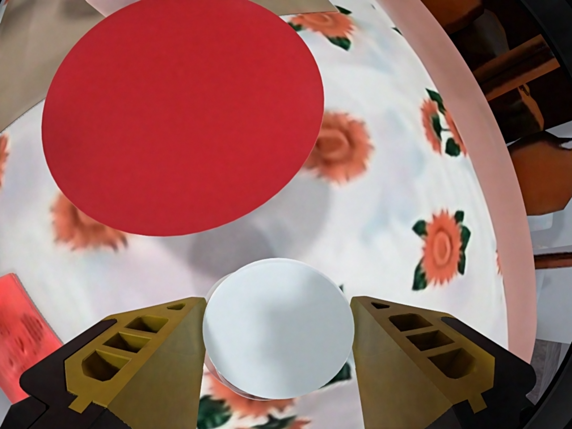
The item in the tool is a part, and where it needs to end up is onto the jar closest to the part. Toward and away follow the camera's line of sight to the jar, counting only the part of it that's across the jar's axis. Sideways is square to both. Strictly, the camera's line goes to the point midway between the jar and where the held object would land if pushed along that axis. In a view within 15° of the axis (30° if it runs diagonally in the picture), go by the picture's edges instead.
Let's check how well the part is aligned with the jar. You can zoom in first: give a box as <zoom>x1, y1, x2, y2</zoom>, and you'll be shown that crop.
<zoom>130, 140, 400, 410</zoom>
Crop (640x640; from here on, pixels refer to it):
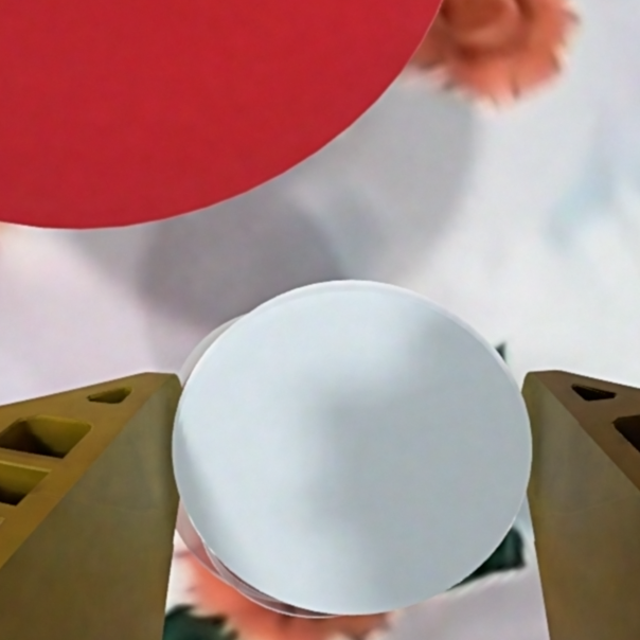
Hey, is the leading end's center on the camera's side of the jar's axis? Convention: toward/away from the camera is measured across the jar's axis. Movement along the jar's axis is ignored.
yes
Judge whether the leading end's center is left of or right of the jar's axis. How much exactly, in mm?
9.0 mm right
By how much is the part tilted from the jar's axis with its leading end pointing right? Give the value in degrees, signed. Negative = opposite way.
12.1
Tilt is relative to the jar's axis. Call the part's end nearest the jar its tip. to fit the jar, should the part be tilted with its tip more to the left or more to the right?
left
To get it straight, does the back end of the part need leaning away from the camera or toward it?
Away from the camera
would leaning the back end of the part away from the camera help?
yes
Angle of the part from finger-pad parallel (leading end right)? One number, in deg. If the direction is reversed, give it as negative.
-0.1
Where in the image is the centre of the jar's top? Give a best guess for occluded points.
(336, 511)
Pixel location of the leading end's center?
(352, 445)
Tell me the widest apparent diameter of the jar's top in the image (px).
268
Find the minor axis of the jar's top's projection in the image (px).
230
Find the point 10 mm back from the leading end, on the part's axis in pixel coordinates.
(352, 464)
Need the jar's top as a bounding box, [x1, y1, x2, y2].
[197, 382, 463, 620]
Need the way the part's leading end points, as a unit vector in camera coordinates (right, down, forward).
[-0.03, 0.14, 0.99]
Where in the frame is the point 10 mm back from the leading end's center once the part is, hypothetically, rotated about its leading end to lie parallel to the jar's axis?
(369, 465)
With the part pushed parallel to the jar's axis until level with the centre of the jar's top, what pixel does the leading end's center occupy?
(340, 432)
